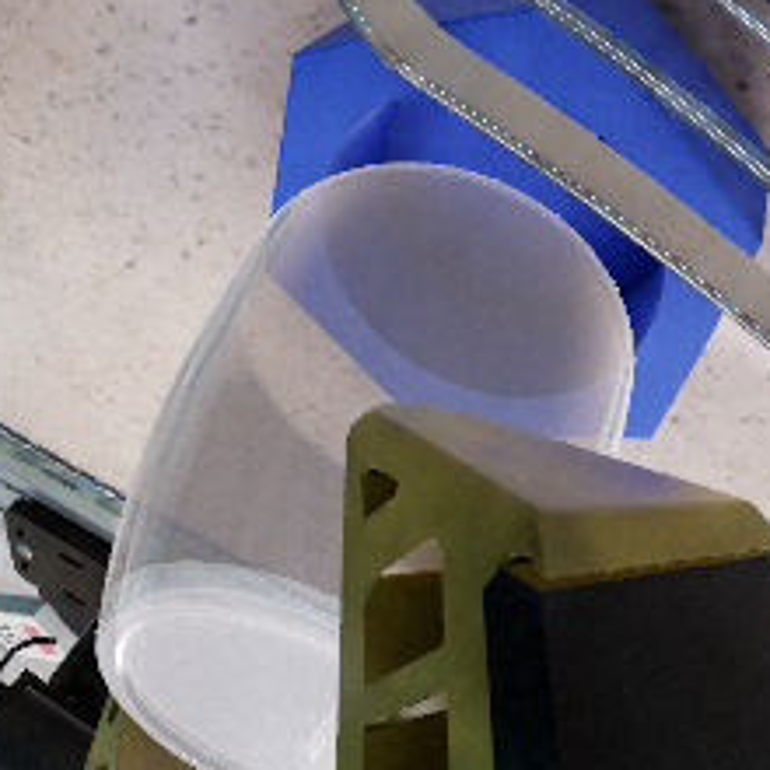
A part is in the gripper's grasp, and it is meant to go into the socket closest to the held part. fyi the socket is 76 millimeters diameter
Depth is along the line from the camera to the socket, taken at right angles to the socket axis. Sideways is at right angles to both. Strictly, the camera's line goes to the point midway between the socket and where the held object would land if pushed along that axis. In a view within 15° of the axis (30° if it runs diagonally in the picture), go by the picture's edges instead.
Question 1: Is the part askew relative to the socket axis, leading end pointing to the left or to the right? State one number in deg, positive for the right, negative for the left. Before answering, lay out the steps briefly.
Leading end at (429, 350)
50 mm back along its center line: (343, 549)
If it were straight, that would be at (304, 546)
The difference has a component of 33.7 px to the right
At about 7.01 px/mm, that's 33.7 / 7.01 = 4.8 mm
Its rear end leans asin(4.8 / 50) = 6° that way, so its leading end points to the left
Final answer: -6
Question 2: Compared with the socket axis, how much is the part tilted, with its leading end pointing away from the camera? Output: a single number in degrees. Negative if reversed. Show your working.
Leading end at (429, 350)
50 mm back along its center line: (343, 549)
If it were straight, that would be at (304, 546)
The difference has a component of 16.0 px nearer to the camera
At about 3.92 px/mm, that's 16.0 / 3.92 = 4.1 mm
Its rear end leans asin(4.1 / 50) = 5° that way, so its leading end points further from the camera
Final answer: +5
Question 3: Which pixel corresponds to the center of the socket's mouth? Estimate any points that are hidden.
(484, 253)
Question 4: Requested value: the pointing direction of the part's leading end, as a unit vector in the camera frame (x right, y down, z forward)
[0.29, -0.66, 0.70]
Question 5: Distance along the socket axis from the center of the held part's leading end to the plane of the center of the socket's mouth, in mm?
35.6 mm
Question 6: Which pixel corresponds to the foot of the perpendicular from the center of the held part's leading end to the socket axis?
(424, 347)
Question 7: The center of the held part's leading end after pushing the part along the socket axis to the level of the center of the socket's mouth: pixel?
(488, 256)
